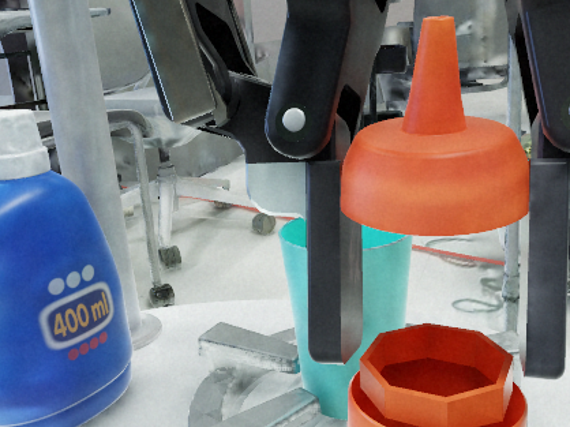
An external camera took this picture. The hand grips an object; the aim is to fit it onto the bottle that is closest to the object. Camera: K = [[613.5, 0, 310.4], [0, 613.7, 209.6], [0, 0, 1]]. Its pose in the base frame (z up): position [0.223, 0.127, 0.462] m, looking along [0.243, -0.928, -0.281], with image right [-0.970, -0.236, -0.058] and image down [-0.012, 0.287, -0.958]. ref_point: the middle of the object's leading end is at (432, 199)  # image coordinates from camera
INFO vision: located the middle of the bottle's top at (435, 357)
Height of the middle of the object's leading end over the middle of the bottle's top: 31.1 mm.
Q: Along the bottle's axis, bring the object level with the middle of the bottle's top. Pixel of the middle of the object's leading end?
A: (433, 348)
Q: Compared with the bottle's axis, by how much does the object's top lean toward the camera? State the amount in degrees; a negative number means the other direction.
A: 6
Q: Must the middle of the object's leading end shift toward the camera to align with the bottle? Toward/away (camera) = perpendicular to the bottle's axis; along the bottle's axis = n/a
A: Yes
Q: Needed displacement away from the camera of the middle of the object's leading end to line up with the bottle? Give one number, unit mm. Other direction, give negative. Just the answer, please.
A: -3.5
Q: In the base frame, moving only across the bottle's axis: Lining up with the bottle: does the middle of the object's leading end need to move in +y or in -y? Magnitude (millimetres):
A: +y, 3.5 mm
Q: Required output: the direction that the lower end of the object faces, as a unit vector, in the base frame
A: [0.00, -0.11, -0.99]
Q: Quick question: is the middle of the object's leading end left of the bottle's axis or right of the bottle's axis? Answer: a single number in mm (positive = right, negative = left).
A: -0.5
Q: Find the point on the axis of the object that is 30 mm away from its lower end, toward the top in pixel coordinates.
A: (430, 32)
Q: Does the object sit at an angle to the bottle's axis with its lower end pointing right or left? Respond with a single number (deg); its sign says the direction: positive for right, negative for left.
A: 1
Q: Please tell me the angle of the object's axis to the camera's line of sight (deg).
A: 68 degrees
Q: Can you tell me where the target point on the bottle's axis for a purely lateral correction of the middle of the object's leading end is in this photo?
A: (435, 204)
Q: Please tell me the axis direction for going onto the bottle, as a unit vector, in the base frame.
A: [0.00, 0.00, -1.00]
